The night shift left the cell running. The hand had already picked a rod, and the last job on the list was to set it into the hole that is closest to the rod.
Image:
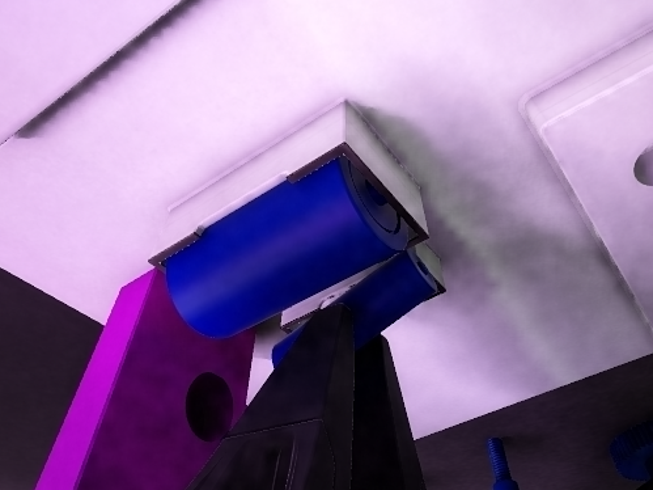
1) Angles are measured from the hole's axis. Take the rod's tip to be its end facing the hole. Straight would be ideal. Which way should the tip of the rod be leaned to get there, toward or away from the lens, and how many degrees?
Away from the lens, 8°

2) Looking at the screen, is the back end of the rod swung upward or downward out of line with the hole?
upward

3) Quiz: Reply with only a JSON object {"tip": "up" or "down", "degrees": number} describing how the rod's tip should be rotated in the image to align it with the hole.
{"tip": "up", "degrees": 11}
